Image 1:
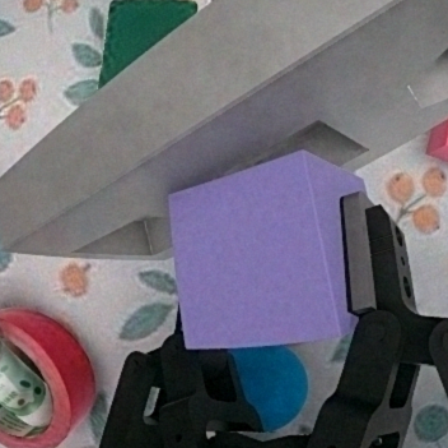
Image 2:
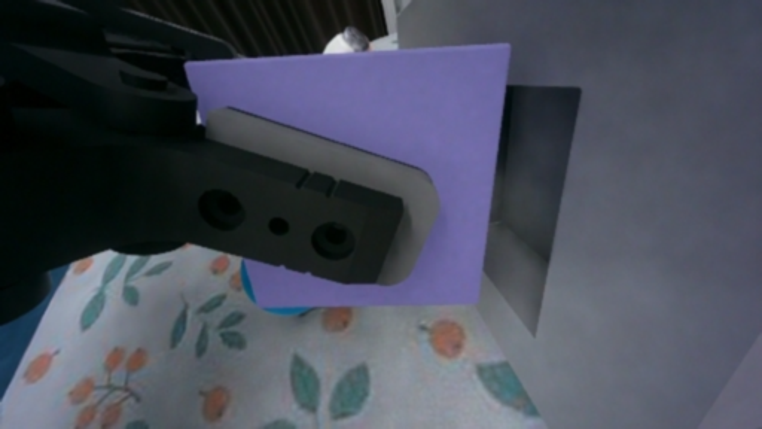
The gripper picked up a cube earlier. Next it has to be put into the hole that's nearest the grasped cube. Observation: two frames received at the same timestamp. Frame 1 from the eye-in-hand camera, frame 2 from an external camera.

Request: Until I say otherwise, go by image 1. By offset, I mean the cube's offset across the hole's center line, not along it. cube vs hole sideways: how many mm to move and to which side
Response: 7.0 mm, right
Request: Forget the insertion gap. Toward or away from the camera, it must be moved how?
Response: Away from the camera
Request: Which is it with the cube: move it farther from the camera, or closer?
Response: Move it farther from the camera, 4.4 mm.
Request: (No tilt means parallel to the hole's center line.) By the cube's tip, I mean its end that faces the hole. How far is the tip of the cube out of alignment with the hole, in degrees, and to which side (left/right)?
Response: 10 degrees, right
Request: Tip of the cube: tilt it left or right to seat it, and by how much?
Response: Left by 10°
